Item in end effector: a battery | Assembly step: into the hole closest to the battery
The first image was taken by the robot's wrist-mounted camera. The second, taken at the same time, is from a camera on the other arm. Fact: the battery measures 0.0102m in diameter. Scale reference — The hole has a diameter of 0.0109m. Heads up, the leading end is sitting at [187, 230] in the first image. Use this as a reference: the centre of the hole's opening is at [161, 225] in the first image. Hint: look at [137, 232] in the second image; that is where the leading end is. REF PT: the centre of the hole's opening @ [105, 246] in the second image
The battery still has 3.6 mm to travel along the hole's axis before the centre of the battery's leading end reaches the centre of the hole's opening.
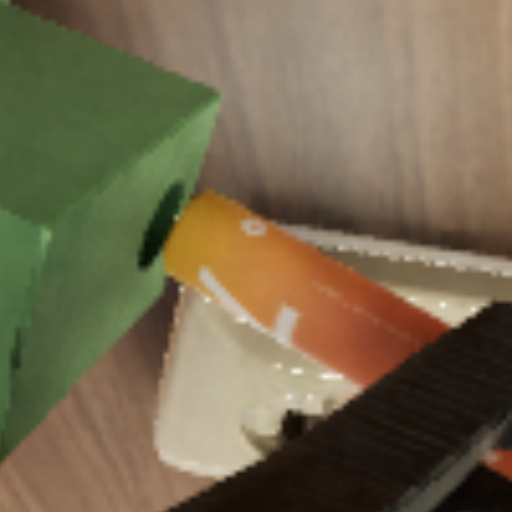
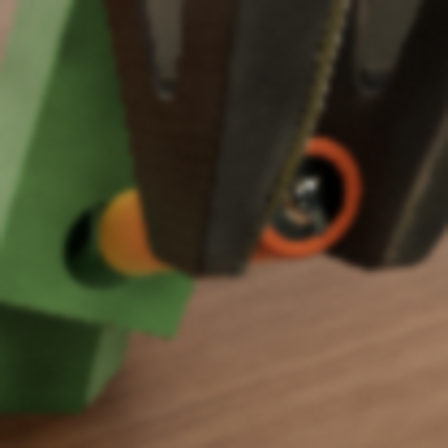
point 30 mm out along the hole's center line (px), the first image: [413, 336]
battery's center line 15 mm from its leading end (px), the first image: [305, 299]
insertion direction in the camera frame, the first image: [-0.90, -0.41, 0.17]
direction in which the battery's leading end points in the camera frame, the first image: [-0.82, -0.49, 0.29]
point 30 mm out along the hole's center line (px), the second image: [191, 279]
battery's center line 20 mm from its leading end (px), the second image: [201, 219]
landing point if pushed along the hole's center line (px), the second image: [128, 229]
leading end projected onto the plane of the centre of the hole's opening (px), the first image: [157, 217]
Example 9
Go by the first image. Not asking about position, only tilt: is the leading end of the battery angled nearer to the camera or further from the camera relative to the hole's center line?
further
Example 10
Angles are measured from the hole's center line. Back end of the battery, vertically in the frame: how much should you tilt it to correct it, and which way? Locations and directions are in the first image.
6°, up
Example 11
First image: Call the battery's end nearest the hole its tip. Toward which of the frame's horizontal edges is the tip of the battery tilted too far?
Toward the top edge
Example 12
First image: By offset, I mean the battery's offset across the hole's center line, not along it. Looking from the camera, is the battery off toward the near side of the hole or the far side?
Near side
